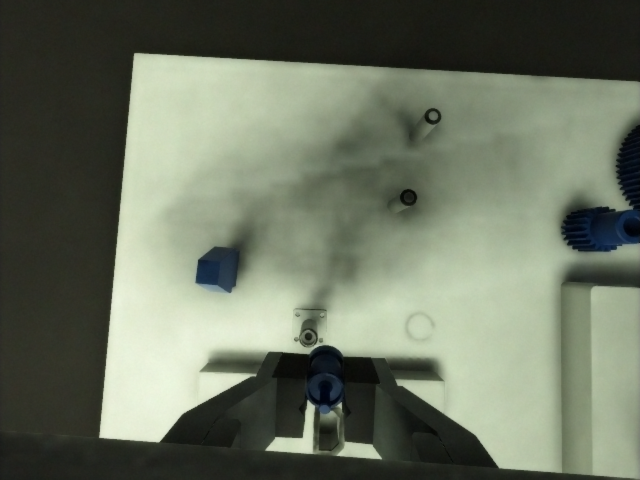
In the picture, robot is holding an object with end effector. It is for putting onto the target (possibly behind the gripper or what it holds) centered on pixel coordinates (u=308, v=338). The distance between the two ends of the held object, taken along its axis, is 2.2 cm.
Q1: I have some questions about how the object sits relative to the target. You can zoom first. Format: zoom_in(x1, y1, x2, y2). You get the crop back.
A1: zoom_in(270, 290, 400, 420)
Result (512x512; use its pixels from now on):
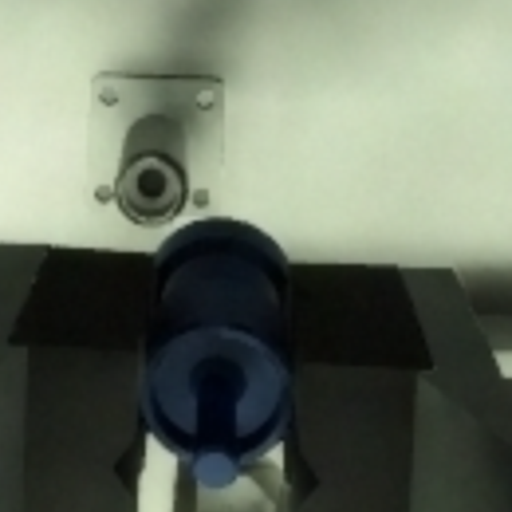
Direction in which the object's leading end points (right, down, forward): [0.05, -0.11, 0.99]
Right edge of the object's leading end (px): (294, 285)
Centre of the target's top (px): (151, 190)
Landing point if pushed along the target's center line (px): (216, 237)

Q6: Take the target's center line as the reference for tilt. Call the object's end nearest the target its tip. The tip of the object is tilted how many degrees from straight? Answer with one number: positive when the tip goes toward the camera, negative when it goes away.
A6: +9°

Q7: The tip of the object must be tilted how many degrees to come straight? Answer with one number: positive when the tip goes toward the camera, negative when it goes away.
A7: -9°
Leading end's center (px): (220, 283)

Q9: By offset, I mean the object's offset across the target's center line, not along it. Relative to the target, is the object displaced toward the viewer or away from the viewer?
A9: Away from the viewer

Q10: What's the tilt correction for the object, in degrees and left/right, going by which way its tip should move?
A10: 4° left

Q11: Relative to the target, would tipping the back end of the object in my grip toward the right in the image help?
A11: Yes
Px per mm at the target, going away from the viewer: 9.1
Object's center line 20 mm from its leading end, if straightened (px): (231, 404)
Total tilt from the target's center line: 10°
